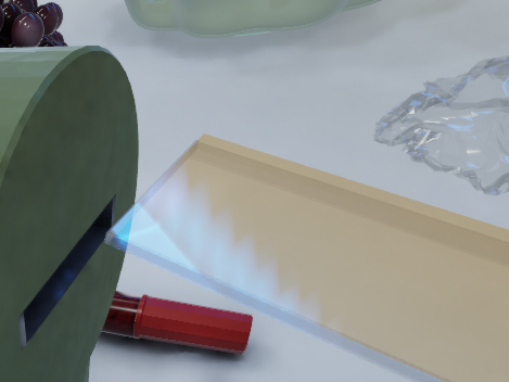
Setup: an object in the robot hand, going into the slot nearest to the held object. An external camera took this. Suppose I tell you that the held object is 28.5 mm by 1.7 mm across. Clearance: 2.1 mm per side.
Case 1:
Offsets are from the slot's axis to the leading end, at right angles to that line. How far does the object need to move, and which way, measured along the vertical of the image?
13.4 mm toward the bottom
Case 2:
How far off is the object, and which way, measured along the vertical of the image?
13.4 mm toward the top
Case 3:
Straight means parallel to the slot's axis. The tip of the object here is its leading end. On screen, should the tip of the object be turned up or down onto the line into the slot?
down
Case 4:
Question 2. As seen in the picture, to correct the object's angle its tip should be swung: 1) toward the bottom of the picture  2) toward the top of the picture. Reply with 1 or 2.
1
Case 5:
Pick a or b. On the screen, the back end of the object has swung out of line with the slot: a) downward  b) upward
a
